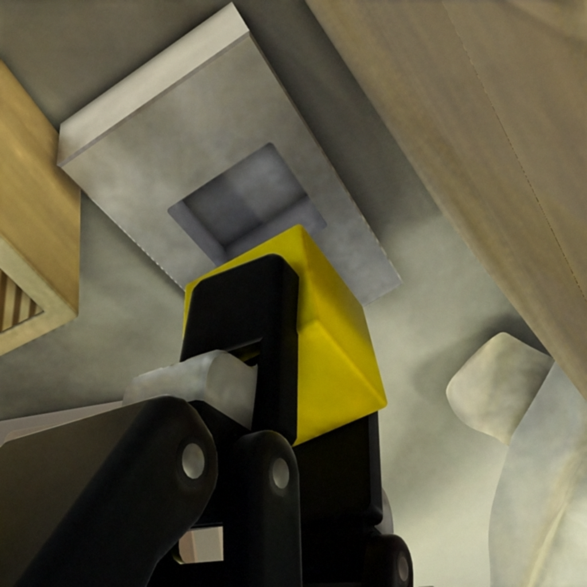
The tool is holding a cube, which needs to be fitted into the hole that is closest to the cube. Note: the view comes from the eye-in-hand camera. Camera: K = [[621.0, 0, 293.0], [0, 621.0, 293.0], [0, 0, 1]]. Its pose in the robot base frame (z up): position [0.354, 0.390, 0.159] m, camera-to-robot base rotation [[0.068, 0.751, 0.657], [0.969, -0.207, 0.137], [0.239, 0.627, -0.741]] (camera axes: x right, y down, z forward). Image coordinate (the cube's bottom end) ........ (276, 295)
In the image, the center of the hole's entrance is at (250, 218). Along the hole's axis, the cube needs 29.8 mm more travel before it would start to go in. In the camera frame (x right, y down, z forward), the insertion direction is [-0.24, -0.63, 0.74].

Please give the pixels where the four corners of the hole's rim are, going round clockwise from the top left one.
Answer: (165, 210), (270, 140), (328, 225), (233, 285)

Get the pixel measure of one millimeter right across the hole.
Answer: 3.8

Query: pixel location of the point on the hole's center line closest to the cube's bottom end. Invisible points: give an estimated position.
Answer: (275, 288)

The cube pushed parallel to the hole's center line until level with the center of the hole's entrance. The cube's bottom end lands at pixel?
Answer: (252, 224)

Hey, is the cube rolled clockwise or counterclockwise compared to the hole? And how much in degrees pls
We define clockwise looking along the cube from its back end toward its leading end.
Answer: Counterclockwise, 1 degree

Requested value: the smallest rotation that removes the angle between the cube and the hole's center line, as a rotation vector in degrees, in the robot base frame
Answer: [-9, -1, 0]

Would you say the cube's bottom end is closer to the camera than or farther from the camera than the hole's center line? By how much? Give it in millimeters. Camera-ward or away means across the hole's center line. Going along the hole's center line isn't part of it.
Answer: Farther, 2 mm

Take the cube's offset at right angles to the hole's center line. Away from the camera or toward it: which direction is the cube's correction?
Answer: Toward the camera.

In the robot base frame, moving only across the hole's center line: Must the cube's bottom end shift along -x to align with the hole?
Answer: Yes

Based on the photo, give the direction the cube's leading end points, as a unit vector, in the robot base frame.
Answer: [-0.02, 0.15, -0.99]

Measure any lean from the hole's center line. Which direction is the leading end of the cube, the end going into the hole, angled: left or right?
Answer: right

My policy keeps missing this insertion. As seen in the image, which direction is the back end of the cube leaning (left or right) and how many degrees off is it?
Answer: Left, 9 degrees
